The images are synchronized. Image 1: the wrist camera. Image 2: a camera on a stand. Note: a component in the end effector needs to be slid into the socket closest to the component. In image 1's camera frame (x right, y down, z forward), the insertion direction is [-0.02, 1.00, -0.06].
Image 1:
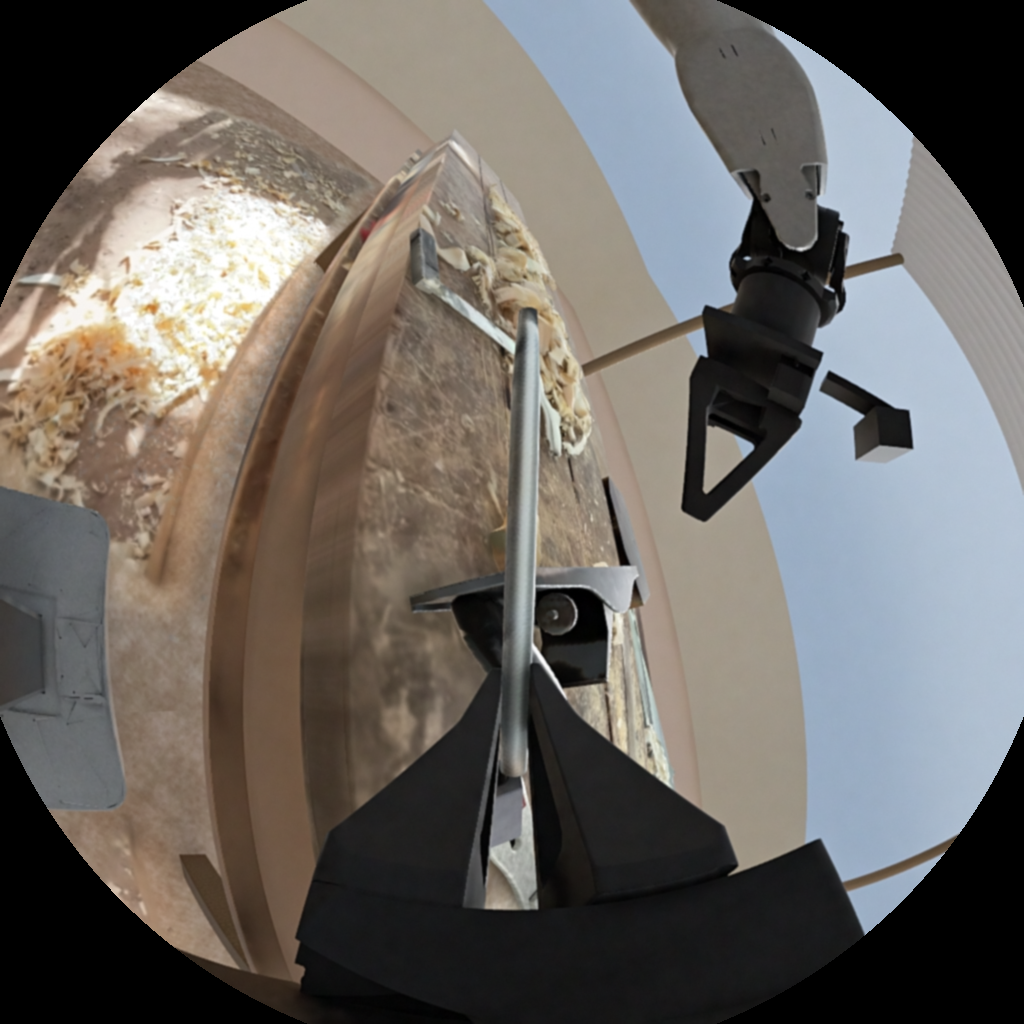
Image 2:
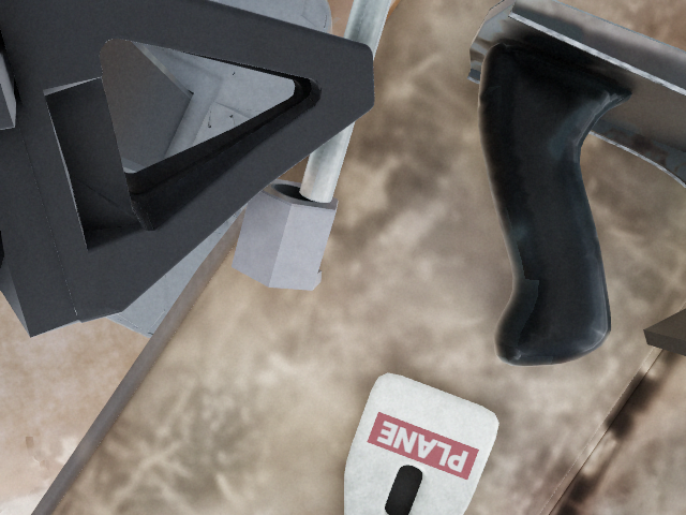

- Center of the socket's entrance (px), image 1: [486, 776]
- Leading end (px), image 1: [513, 771]
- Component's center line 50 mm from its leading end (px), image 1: [519, 625]
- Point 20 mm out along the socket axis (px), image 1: [485, 724]
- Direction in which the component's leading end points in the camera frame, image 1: [-0.03, 1.00, -0.06]
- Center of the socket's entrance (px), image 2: [297, 192]
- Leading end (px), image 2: [314, 199]
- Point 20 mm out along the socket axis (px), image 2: [317, 118]
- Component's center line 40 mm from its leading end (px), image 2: [361, 38]
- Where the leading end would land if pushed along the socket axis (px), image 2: [313, 204]
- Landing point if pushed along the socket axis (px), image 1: [513, 774]
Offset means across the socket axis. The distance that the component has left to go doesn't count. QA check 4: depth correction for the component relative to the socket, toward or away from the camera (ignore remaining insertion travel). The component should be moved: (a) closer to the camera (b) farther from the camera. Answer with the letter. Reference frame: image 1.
a
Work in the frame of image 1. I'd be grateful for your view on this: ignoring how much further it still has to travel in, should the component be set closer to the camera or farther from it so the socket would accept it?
closer
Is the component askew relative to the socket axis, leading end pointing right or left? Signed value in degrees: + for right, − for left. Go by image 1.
-1
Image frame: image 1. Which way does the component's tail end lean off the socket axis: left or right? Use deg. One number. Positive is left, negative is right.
-1
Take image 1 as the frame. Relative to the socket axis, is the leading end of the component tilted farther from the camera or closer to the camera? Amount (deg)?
0°
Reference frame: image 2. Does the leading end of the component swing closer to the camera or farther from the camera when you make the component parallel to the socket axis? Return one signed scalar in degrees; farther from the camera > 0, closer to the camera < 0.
-1
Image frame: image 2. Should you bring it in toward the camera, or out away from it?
Out away from it
